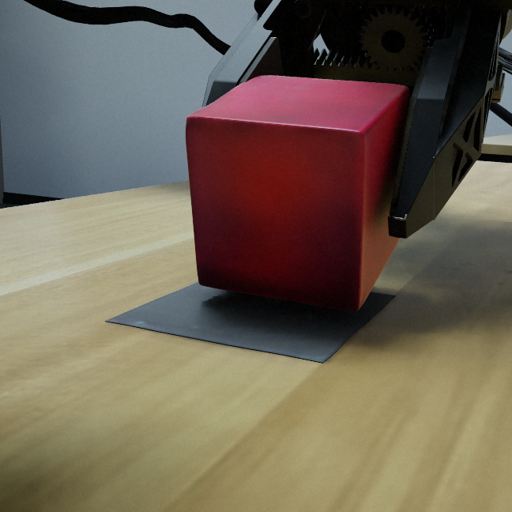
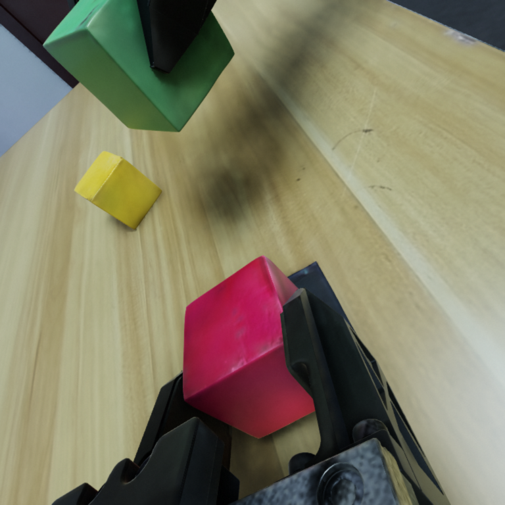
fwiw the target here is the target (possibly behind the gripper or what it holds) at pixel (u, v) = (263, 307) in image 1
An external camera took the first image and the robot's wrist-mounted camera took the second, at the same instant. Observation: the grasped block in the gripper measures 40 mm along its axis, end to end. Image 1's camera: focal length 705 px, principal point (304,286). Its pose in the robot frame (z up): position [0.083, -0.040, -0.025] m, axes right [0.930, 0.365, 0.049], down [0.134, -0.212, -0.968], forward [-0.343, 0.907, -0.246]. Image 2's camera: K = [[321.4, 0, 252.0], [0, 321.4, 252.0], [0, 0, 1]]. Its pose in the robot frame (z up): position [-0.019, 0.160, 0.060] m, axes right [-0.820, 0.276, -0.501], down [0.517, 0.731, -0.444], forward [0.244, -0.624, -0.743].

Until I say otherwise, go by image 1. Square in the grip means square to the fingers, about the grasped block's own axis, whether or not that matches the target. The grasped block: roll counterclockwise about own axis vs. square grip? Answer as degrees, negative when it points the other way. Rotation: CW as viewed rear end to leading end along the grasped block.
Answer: 0
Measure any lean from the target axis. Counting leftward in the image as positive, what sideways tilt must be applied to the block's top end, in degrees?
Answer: -4°
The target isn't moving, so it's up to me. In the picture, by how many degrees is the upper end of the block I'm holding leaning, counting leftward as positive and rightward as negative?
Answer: 4°
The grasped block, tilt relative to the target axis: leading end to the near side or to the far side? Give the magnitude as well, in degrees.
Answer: 15 degrees to the far side
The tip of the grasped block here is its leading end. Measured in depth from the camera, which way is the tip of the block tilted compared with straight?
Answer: Away from the camera
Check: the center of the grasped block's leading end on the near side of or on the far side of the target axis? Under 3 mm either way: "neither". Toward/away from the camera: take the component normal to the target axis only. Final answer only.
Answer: far side
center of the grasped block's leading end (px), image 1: (305,261)
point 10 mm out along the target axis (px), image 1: (265,265)
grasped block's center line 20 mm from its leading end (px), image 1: (303,184)
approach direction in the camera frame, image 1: [-0.05, 0.97, 0.25]
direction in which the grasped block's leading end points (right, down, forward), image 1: [0.02, 0.87, 0.49]
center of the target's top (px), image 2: (292,332)
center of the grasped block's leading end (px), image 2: (291,368)
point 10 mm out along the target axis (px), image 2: (282,326)
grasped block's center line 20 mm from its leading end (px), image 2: (262,345)
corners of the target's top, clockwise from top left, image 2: (232,308), (315,258), (375,367), (265,420)
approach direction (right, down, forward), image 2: [0.50, 0.44, 0.74]
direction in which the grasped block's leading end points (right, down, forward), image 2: [0.58, 0.60, 0.54]
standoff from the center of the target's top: 8 mm
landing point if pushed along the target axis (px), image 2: (299,372)
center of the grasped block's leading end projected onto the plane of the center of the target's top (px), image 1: (303,293)
